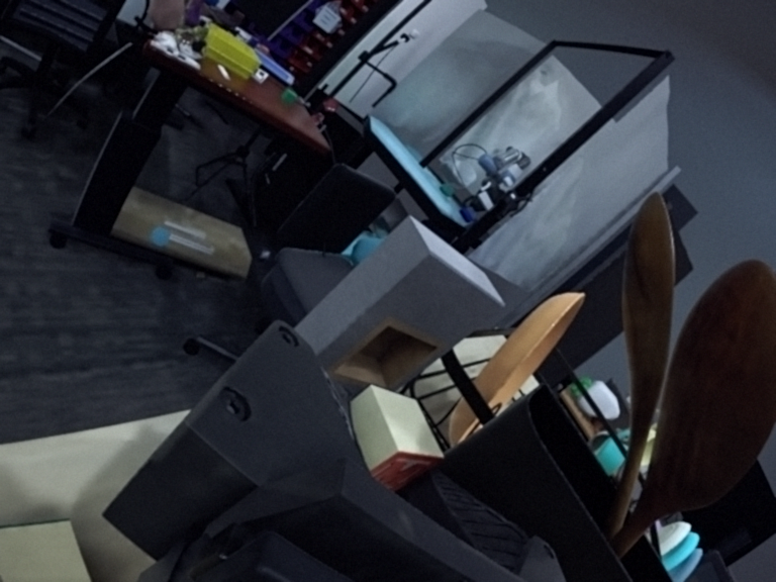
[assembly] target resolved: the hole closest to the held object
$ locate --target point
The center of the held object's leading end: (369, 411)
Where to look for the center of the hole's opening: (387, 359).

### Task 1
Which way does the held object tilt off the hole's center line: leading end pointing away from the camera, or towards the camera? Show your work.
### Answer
If it were straight, the held object would be seen about 64° from end-on
It's seen about 61° from end-on
Its back end leans 64 - 61 = 3° towards the camera, so its leading end points away from the camera
So: Away
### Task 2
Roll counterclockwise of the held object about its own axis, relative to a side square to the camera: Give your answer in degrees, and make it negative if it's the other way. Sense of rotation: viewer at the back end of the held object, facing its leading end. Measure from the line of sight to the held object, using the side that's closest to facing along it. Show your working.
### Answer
Across its leading end, its midline runs from (345, 429) to (394, 391)
Square to the camera, that would run from (335, 424) to (402, 398)
So it's rolled about 33° counterclockwise
So: 33
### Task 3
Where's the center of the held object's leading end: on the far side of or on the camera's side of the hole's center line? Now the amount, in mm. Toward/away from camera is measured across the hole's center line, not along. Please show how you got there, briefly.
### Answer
Leading end at (369, 411), hole at (387, 359)
Gap along the axis ≈ 17.7 mm
Pushed straight in, it lands at (358, 376)
Its miss has a component of 6.6 px away from the camera
Scale that way ≈ 1.23 px/mm
Offset = 6.6 / 1.23 = 5.4 mm
So: 5.4 mm to the far side
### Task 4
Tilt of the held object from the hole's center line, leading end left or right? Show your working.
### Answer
Leading end at (369, 411)
30 mm back along its center line: (395, 475)
If it were straight, that would be at (390, 478)
The difference has a component of 5.6 px right
At about 2.68 px/mm, that's 5.6 / 2.68 = 2.1 mm
Its back end leans asin(2.1 / 30) = 4° that way, so its leading end points left
So: Left
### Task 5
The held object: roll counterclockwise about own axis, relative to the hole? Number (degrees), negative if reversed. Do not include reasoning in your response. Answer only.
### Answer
-4
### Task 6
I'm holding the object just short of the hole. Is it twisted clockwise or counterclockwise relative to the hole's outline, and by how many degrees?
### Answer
Clockwise, 4 degrees.
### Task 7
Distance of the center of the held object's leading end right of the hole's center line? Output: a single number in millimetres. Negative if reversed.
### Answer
-14.0
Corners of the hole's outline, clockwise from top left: (333, 372), (388, 325), (438, 347), (386, 387)
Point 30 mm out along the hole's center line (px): (409, 421)
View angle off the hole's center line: 58°
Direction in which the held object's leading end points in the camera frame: [-0.35, -0.63, 0.69]
